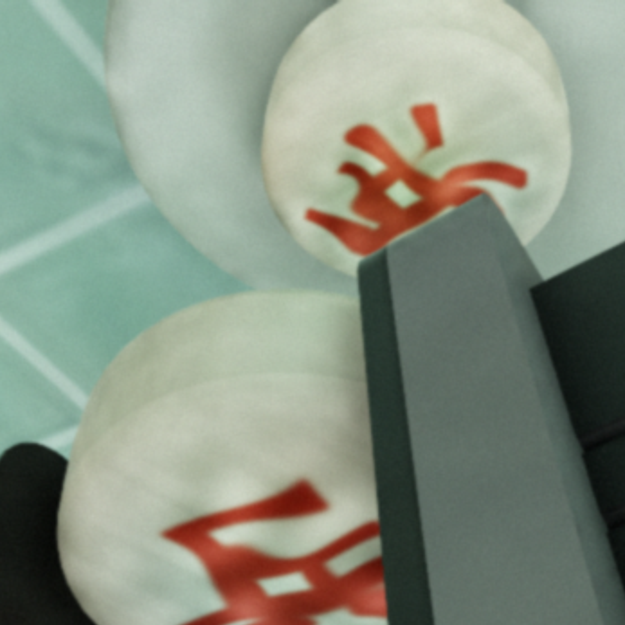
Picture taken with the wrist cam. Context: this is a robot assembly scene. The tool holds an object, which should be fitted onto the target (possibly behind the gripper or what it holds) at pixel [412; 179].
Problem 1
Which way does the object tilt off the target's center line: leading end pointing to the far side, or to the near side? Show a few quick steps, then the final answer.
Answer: If it were straight, the object would be seen about 51° from end-on
It's seen about 42° from end-on
Its back end leans 51 - 42 = 9° to the near side, so its leading end points to the far side
Answer: Far side
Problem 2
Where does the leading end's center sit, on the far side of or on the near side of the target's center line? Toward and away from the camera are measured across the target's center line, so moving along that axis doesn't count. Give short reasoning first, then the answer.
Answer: Leading end at (287, 450), target at (412, 179)
Gap along the axis ≈ 31.0 mm
Pushed straight on, it lands at (321, 149)
Its miss has a component of 25.5 px to the near side
Scale that way ≈ 10.32 px/mm
Offset = 25.5 / 10.32 = 2.5 mm
Answer: Near side
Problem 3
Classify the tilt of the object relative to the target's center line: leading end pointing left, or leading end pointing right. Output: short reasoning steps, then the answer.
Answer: Leading end at (287, 450)
10 mm back along its center line: (285, 575)
If it were straight, that would be at (271, 591)
The difference has a component of 13.5 px right
At about 18.51 px/mm, that's 13.5 / 18.51 = 0.7 mm
Its back end leans asin(0.7 / 10) = 4° that way, so its leading end points left
Answer: Left
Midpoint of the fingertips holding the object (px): (280, 540)
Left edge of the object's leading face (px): (83, 446)
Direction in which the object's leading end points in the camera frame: [0.04, -0.63, 0.78]
